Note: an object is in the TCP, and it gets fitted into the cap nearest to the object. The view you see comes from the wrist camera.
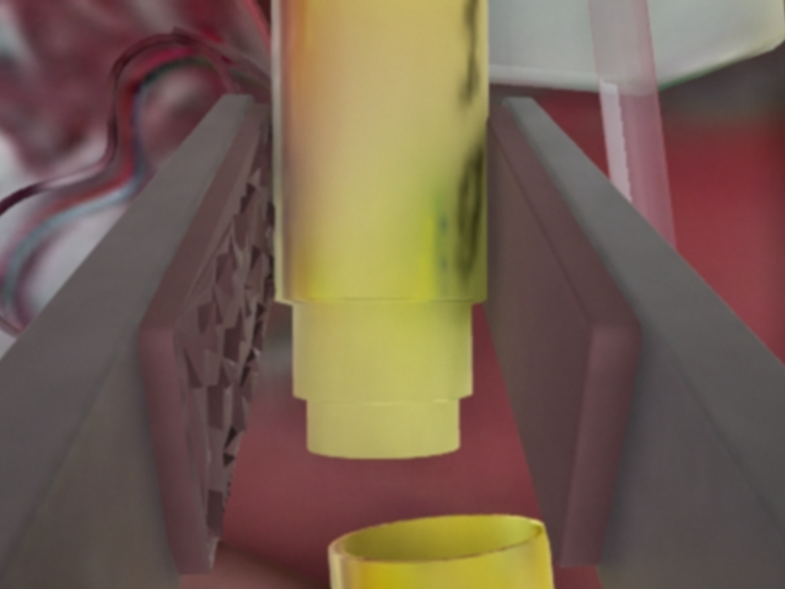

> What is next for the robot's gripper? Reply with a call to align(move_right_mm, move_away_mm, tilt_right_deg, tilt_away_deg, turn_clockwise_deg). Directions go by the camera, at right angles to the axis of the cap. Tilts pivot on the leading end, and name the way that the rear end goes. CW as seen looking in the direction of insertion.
align(5.1, -2.2, -5, 3, 0)
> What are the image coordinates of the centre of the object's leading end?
[383, 446]
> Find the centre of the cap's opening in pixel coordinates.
[438, 536]
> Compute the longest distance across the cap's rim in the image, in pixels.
191 px
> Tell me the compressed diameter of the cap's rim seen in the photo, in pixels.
41 px
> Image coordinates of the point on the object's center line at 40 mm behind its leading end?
[380, 91]
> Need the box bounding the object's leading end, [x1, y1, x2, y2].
[307, 436, 459, 458]
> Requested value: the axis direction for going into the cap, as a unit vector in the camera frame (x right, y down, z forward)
[0.09, 1.00, -0.03]
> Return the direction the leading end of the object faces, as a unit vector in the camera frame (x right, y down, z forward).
[0.01, 1.00, 0.02]
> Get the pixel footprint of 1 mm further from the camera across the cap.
2.0
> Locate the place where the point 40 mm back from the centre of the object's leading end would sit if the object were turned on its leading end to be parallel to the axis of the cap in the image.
[351, 98]
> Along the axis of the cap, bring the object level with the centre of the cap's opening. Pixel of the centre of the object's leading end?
[392, 537]
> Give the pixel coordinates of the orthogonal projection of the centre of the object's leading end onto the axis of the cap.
[429, 444]
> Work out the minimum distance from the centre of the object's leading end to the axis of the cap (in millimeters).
5.6 mm
